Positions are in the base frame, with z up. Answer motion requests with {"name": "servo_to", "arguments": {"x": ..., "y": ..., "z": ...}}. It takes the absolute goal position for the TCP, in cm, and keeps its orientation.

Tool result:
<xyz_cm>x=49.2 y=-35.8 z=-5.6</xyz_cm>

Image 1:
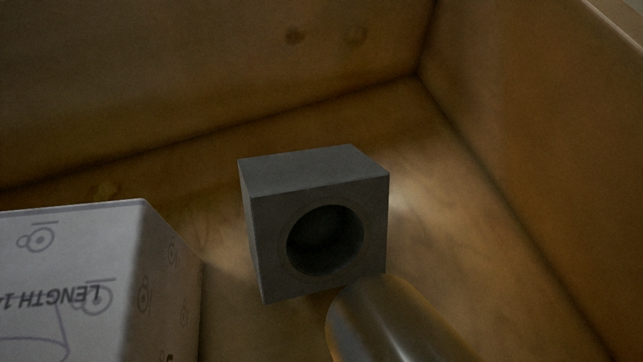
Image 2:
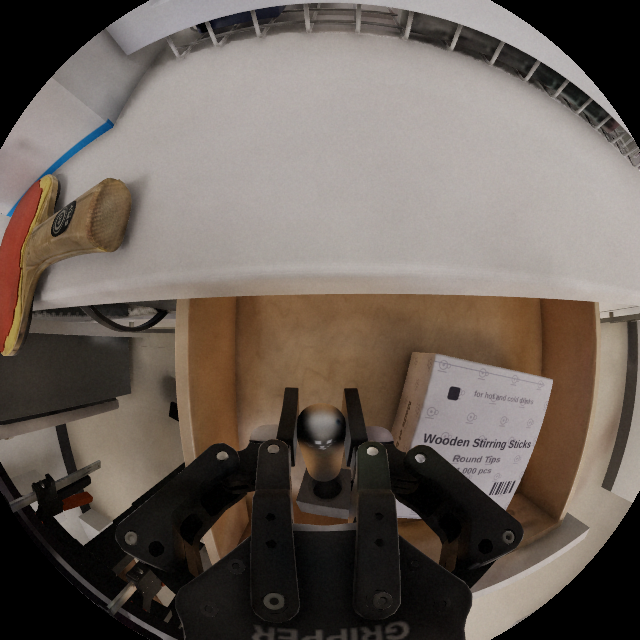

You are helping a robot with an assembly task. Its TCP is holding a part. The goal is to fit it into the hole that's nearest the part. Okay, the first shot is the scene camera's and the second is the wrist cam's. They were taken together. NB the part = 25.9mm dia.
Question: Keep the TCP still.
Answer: {"name": "servo_to", "arguments": {"x": 49.2, "y": -35.8, "z": -5.6}}
